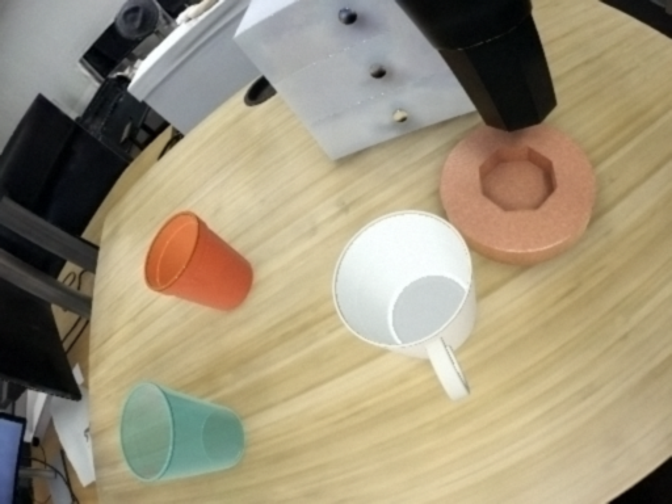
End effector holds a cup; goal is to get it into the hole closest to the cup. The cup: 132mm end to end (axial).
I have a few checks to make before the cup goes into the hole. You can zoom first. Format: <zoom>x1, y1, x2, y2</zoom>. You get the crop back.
<zoom>250, 0, 590, 340</zoom>
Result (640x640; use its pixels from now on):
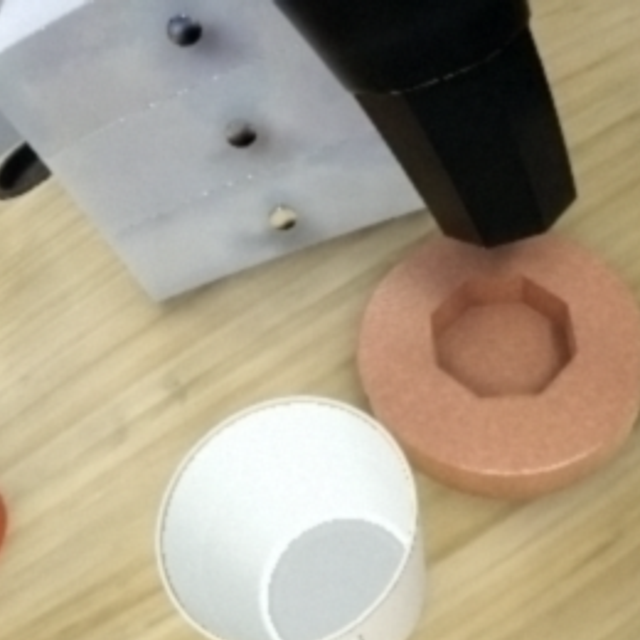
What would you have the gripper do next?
Swing the cup's tail end 13° right and 9° to the near side, pivoting on its bottom. Move the cup 6.0 mm left and 24.2 mm to the near side. Then push it straight in.
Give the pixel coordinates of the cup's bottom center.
(506, 200)
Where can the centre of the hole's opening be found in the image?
(502, 332)
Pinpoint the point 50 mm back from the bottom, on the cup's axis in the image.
(451, 77)
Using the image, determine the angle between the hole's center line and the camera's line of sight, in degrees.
37°
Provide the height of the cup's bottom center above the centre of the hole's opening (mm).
44.5 mm
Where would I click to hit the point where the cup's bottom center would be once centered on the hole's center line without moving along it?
(495, 250)
